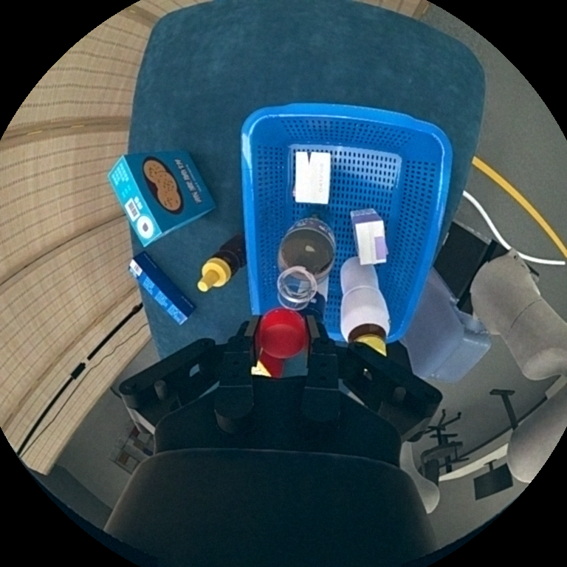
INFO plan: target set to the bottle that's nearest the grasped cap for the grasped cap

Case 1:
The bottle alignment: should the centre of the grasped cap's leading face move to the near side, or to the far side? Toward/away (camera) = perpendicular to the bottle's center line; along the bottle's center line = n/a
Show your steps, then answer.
Leading end at (282, 327), bottle at (293, 297)
Gap along the axis ≈ 26.1 mm
Pushed straight on, it lands at (289, 305)
Its miss has a component of 8.4 px to the far side
Scale that way ≈ 1.03 px/mm
Offset = 8.4 / 1.03 = 8.2 mm
So: Near side
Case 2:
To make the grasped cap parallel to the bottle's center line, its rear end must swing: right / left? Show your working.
Leading end at (282, 327)
10 mm back along its center line: (282, 335)
If it were straight, that would be at (279, 337)
The difference has a component of 2.4 px right
At about 1.53 px/mm, that's 2.4 / 1.53 = 1.6 mm
Its rear end leans asin(1.6 / 10) = 9° that way, so its leading end points left
So: Left
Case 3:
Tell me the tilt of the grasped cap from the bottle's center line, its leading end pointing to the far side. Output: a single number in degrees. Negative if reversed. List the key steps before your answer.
Leading end at (282, 327)
10 mm back along its center line: (282, 335)
If it were straight, that would be at (279, 337)
The difference has a component of 2.1 px to the near side
At about 1.04 px/mm, that's 2.1 / 1.04 = 2.0 mm
Its rear end leans asin(2.0 / 10) = 12° that way, so its leading end points to the far side
So: 12
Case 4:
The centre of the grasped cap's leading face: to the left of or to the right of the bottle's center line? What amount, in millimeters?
Left, 0.7 mm
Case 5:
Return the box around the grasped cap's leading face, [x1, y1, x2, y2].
[260, 307, 304, 344]
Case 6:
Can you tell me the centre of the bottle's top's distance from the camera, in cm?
16.7 cm
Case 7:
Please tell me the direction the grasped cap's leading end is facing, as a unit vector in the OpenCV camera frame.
[0.01, -0.37, 0.93]
